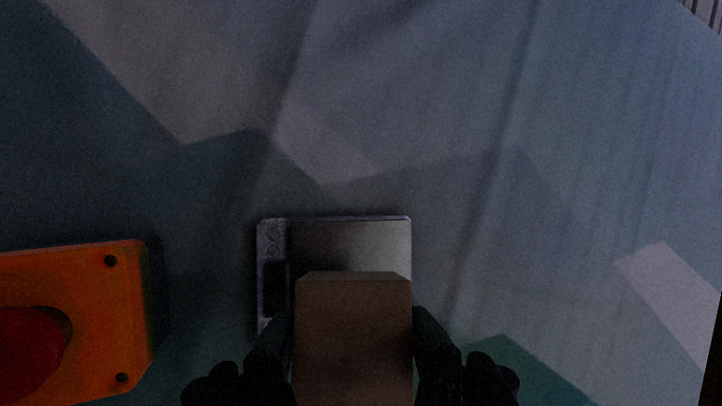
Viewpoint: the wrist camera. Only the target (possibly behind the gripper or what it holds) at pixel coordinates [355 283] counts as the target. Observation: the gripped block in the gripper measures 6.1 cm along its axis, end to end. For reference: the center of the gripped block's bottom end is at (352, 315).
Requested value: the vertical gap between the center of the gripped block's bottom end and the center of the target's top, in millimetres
30.6 mm

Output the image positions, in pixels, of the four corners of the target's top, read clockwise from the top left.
(289, 222), (412, 218), (412, 337), (290, 356)

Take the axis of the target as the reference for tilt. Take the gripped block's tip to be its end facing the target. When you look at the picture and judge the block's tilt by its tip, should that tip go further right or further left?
The tip should go further left.

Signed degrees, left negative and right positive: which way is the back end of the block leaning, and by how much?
-15°

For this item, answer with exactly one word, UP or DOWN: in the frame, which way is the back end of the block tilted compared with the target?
UP

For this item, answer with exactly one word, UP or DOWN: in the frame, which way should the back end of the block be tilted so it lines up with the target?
DOWN

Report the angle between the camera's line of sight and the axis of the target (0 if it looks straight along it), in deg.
23 degrees

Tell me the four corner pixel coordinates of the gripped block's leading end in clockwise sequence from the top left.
(309, 271), (394, 270), (395, 361), (307, 362)

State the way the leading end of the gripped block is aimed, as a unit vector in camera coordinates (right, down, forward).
[-0.04, 0.14, 0.99]

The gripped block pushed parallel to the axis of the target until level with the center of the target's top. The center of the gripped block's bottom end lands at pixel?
(341, 301)

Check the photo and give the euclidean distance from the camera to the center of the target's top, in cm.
24.9 cm

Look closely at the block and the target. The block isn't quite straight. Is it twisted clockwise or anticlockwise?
clockwise

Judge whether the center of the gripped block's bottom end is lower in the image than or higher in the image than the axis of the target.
lower

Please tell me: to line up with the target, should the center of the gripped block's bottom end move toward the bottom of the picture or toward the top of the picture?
up

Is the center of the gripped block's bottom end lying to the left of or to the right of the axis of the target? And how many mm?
left, 11.2 mm

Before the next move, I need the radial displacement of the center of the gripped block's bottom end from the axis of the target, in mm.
17.2 mm
